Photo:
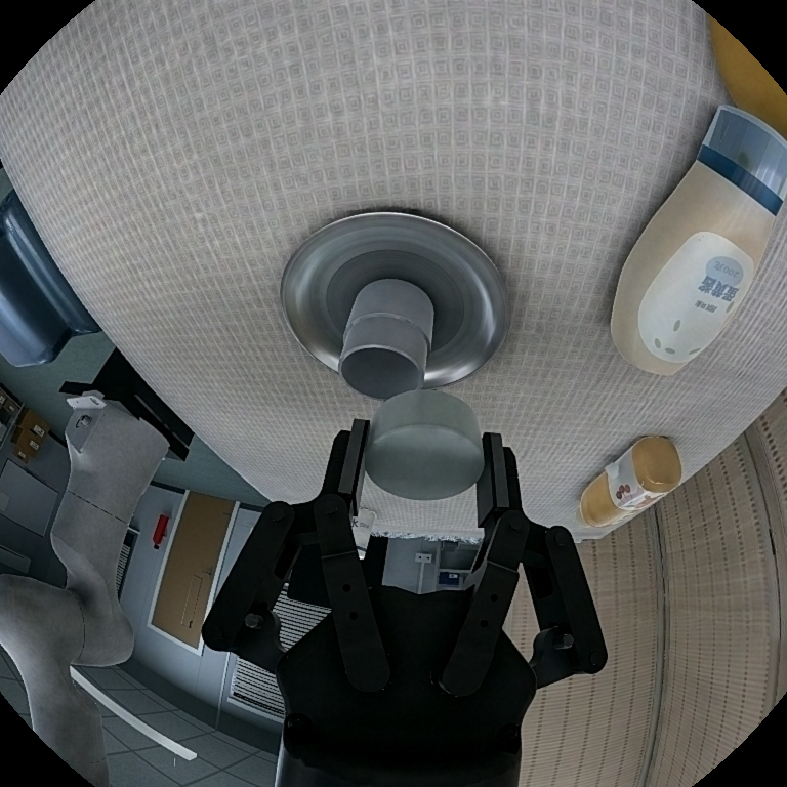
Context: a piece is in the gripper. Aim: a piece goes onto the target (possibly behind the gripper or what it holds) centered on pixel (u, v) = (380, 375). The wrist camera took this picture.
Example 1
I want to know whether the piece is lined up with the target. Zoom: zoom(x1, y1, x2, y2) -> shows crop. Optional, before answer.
zoom(270, 260, 540, 530)
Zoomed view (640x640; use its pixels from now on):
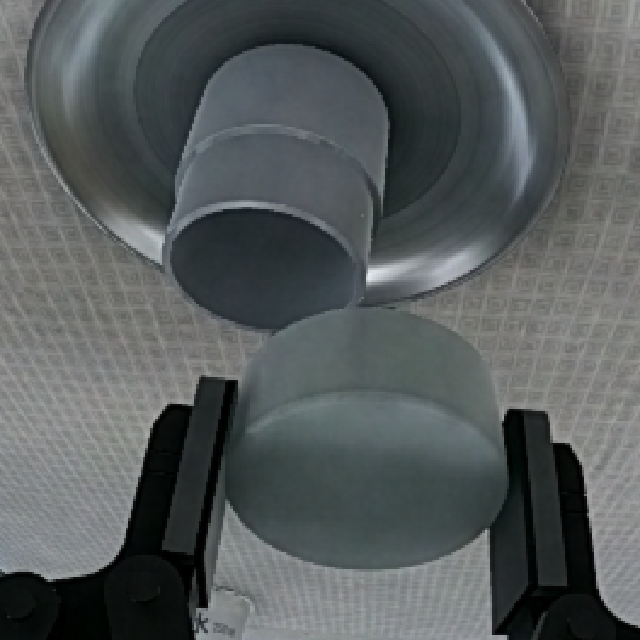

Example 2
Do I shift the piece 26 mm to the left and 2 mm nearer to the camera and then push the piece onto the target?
No. Swing the piece's back end 14° further from the camera, pivoting on its leading end. Then make that move, and slide it straight on.
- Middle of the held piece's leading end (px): (367, 408)
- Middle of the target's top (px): (262, 274)
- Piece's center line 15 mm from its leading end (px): (366, 466)
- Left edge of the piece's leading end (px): (238, 391)
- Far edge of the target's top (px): (259, 333)
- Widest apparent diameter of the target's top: 207 px
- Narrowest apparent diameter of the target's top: 128 px
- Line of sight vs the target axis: 52°
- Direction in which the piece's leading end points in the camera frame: [0.09, -0.64, 0.76]
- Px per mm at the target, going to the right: 4.6
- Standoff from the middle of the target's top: 28 mm
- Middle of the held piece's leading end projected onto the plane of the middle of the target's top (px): (378, 296)
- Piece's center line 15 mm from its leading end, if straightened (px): (360, 476)
